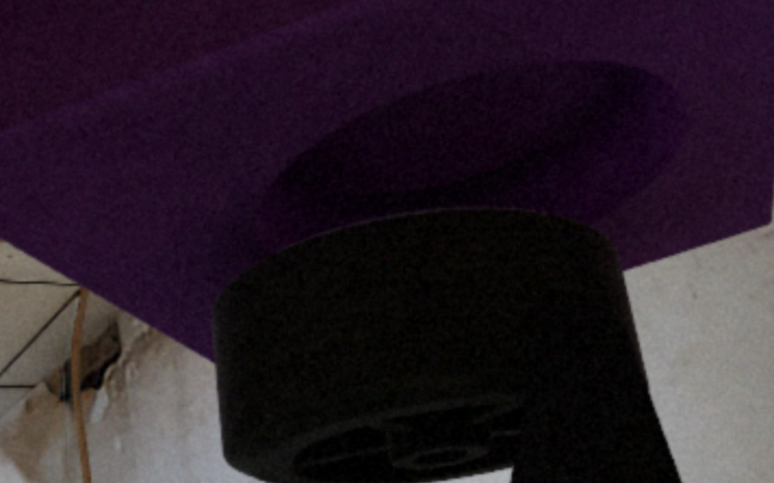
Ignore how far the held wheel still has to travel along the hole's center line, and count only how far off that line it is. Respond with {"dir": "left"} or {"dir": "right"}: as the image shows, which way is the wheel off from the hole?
{"dir": "left"}

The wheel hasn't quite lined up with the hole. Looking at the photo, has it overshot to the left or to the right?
It has overshot to the left.

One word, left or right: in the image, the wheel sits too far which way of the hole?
left

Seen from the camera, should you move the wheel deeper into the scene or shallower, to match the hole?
Shallower

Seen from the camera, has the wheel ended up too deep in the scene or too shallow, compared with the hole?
Too deep

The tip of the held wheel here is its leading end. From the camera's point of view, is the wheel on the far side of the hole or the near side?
The far side

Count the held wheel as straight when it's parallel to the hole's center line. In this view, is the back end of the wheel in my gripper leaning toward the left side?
Yes

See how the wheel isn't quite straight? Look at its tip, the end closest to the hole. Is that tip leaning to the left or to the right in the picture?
Right

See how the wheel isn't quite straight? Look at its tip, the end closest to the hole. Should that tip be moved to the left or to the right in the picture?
Left
